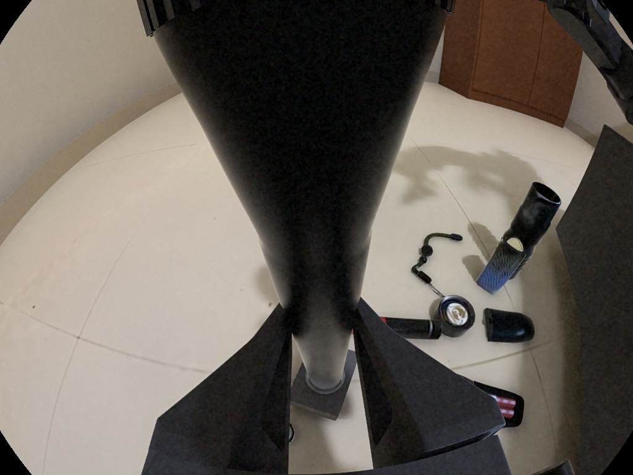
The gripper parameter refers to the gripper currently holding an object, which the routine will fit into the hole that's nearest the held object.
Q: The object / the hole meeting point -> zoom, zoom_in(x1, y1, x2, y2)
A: zoom_in(270, 300, 390, 420)
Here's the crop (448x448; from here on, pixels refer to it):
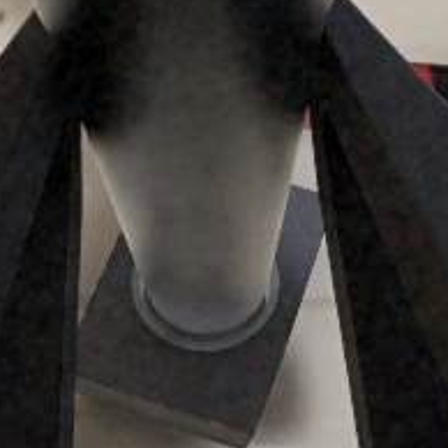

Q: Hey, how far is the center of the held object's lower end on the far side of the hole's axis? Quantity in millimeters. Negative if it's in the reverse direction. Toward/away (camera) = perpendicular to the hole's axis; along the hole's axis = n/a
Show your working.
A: Bottom at (206, 275), hole at (205, 281)
Gap along the axis ≈ 4.4 mm
Pushed straight in, it lands at (206, 280)
Its miss has a component of 1.3 px to the far side
Scale that way ≈ 4.06 px/mm
Offset = 1.3 / 4.06 = 0.3 mm
So: 0.3

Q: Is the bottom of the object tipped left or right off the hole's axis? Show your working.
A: Bottom at (206, 275)
50 mm back along its center line: (202, 219)
If it were straight, that would be at (211, 201)
The difference has a component of 7.7 px left
At about 5.67 px/mm, that's 7.7 / 5.67 = 1.4 mm
Its top leans asin(1.4 / 50) = 2° that way, so its bottom points right
So: right

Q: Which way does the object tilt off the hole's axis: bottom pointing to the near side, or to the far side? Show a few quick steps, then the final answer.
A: If it were straight, the object would be seen about 16° from end-on
It's seen about 12° from end-on
Its top leans 16 - 12 = 4° to the near side, so its bottom points to the far side
So: far side

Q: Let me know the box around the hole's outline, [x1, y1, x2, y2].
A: [139, 222, 270, 342]

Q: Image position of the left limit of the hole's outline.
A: (139, 277)

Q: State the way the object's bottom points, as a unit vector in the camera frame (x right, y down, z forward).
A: [0.05, 0.67, 0.74]
